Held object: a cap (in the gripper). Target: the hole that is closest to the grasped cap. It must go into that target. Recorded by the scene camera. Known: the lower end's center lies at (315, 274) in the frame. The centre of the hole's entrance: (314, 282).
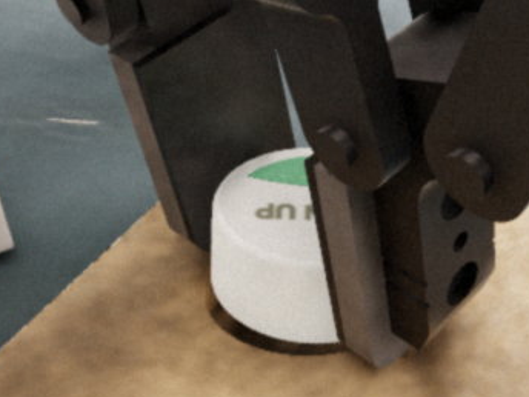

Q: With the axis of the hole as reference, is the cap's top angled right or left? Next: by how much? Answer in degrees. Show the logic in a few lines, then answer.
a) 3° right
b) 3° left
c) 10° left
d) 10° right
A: Lower end at (315, 274)
10 mm back along its center line: (318, 221)
If it were straight, that would be at (314, 220)
The difference has a component of 3.9 px right
At about 6.83 px/mm, that's 3.9 / 6.83 = 0.6 mm
Its top leans asin(0.6 / 10) = 3° that way, so its lower end points left
Final answer: a
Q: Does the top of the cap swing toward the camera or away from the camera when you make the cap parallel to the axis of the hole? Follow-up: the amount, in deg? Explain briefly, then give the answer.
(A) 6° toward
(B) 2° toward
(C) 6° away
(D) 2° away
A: If it were straight, the cap would be seen about 53° from end-on
It's seen about 51° from end-on
Its top leans 53 - 51 = 2° toward the camera, so its lower end points away from the camera
Final answer: D
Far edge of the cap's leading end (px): (314, 215)
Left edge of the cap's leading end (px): (211, 272)
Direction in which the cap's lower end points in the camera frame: [-0.12, 0.83, 0.54]
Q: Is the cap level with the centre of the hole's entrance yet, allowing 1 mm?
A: Yes
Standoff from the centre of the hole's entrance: 1.0 mm
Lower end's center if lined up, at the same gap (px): (313, 276)
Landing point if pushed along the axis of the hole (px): (315, 279)
